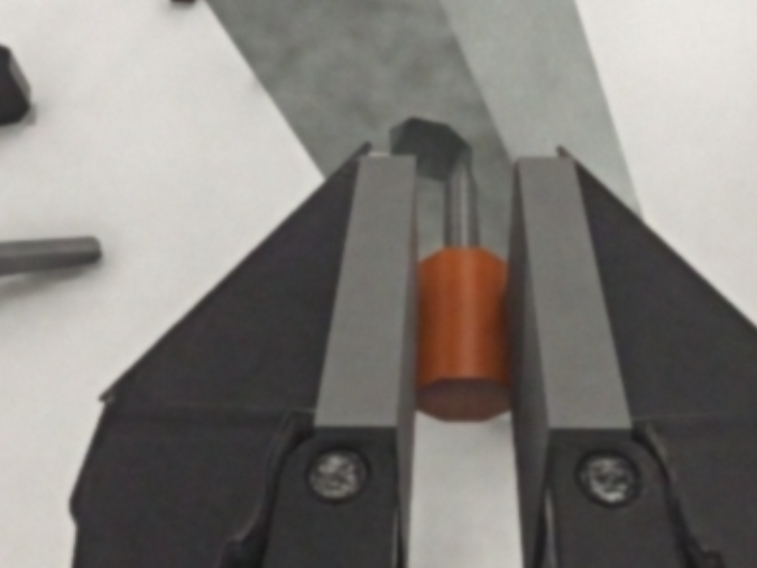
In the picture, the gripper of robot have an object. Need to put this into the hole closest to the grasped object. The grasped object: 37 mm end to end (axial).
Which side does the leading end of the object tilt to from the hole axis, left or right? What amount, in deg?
16° left

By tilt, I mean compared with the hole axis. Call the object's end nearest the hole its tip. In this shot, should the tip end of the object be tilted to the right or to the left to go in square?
It should be tilted to the right.

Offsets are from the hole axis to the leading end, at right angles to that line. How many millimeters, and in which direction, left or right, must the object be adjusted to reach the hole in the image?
4.8 mm, left

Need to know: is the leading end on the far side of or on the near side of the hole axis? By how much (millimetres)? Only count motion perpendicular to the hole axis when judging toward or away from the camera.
5.0 mm to the near side

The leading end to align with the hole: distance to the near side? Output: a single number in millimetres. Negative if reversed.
-5.0
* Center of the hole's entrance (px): [430, 151]
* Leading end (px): [460, 163]
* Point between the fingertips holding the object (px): [464, 258]
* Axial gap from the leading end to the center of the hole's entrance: 4.2 mm
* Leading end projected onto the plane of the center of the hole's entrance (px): [468, 143]
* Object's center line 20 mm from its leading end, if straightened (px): [418, 273]
